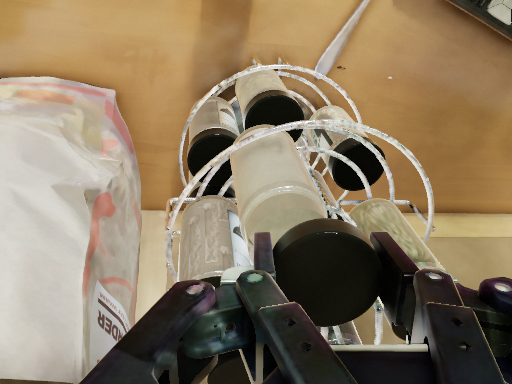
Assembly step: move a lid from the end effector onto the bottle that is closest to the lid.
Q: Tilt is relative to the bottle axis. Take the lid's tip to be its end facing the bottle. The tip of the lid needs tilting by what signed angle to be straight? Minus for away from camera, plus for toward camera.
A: +13°
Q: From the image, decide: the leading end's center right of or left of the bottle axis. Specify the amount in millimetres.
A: 9.5 mm right
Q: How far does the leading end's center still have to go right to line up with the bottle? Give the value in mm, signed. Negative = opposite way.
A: -9.5
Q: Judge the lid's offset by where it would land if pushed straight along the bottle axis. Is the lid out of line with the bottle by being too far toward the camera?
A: No
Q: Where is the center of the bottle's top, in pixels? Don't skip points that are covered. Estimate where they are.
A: (285, 225)
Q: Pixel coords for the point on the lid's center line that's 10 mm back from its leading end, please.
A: (325, 279)
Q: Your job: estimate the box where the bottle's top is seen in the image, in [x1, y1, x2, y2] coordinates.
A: [242, 187, 327, 257]
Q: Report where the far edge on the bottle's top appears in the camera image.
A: (296, 255)
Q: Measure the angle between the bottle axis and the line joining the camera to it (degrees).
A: 39
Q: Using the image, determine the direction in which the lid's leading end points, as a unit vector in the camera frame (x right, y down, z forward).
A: [0.01, -0.37, 0.93]
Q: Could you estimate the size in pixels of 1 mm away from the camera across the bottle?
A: 1.6
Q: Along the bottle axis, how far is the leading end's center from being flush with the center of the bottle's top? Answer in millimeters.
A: 28.1 mm
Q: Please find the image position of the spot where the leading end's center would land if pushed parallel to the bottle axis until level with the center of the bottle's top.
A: (306, 225)
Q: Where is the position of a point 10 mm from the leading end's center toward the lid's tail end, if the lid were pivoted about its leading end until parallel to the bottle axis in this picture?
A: (328, 282)
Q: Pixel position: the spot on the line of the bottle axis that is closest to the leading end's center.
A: (298, 265)
